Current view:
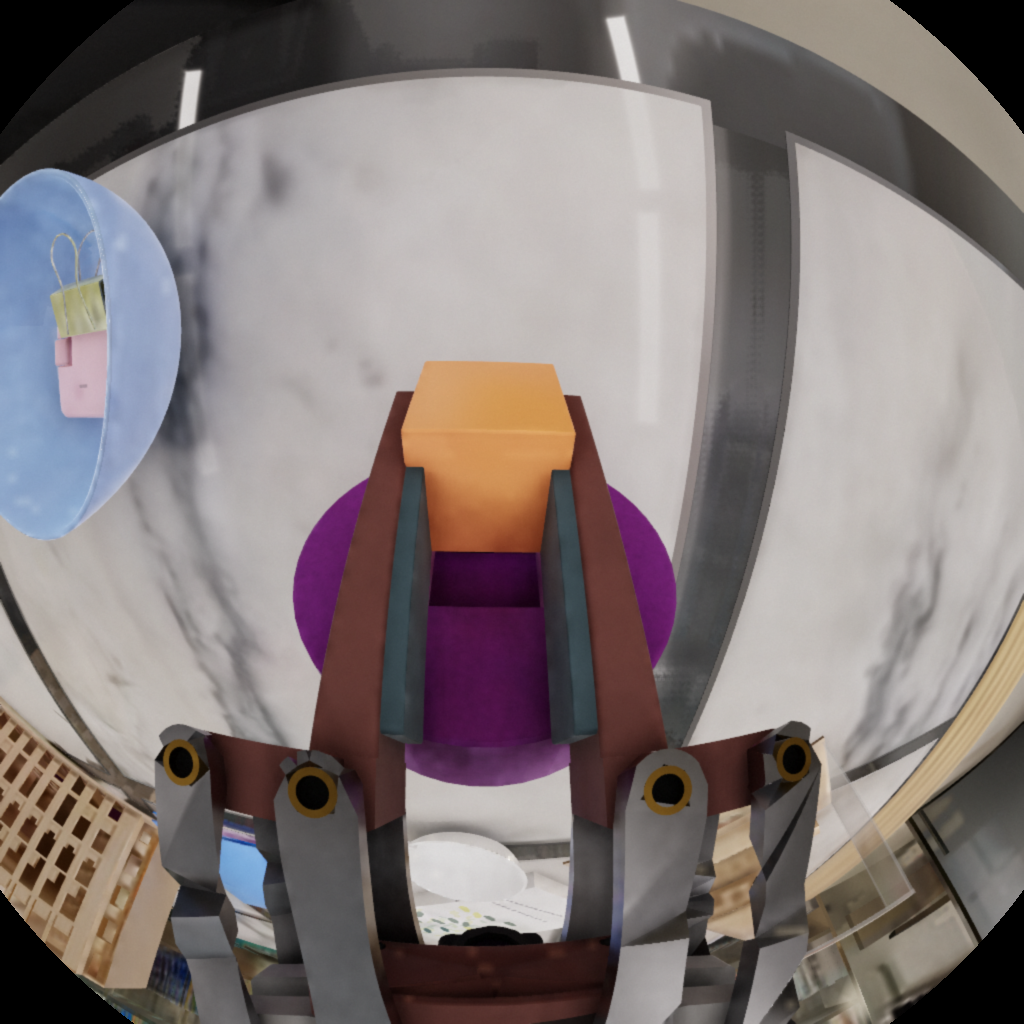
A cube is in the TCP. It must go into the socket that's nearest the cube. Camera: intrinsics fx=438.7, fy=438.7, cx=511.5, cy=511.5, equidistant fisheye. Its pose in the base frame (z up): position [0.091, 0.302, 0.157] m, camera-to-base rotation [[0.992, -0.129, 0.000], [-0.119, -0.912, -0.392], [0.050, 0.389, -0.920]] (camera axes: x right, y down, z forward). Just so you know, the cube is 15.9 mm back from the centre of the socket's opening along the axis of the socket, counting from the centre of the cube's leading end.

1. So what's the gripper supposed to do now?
It's lined up and straight, so slide it straight in.

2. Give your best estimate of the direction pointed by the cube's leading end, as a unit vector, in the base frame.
[-0.15, -0.94, -0.31]

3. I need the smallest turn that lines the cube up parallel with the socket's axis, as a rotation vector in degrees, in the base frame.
[0, 0, 0]

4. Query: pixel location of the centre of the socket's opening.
[485, 554]

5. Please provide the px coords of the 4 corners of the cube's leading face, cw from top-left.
[430, 464], [542, 466], [556, 553], [415, 552]

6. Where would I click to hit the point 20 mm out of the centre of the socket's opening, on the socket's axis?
[486, 489]

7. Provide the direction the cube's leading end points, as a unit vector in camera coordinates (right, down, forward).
[-0.05, 0.76, 0.65]

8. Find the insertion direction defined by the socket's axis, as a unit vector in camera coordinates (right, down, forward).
[-0.05, 0.75, 0.66]

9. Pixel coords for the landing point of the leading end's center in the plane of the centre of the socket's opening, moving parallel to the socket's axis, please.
[485, 554]
